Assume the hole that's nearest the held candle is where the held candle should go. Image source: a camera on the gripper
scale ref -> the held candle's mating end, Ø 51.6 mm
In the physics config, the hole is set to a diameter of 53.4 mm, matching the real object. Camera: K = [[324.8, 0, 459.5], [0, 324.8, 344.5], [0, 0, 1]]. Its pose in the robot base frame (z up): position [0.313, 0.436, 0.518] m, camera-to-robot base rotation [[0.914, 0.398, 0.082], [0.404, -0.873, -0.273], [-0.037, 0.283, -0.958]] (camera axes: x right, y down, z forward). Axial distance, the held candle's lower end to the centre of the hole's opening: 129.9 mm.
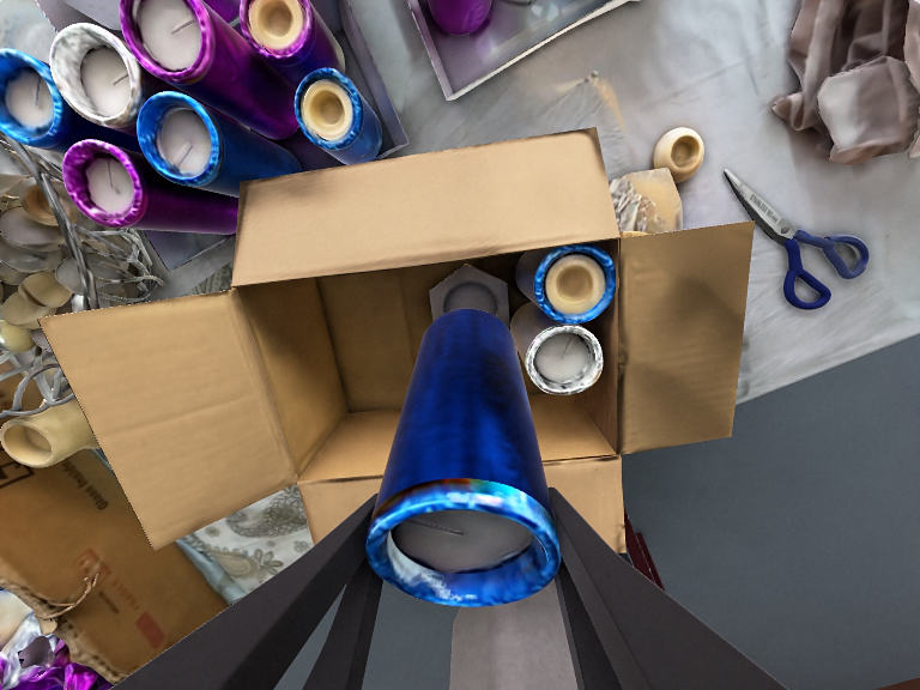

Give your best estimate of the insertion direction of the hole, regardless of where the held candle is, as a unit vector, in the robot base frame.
[0.00, 0.00, -1.00]
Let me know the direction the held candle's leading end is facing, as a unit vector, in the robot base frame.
[-0.09, 0.20, -0.98]
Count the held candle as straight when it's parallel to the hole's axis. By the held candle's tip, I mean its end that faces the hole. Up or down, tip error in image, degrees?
Up 13°
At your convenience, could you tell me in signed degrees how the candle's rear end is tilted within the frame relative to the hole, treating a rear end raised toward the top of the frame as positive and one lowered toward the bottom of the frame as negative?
-13°
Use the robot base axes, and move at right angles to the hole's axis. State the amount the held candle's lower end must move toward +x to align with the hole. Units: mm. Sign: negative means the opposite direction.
0
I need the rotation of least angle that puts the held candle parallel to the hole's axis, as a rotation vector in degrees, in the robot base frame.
[-12, -5, 0]
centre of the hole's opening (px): (469, 309)
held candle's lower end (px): (467, 350)
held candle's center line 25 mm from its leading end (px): (467, 376)
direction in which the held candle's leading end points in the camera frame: [0.03, -0.49, 0.87]
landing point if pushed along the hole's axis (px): (469, 308)
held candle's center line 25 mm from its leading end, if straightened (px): (467, 366)
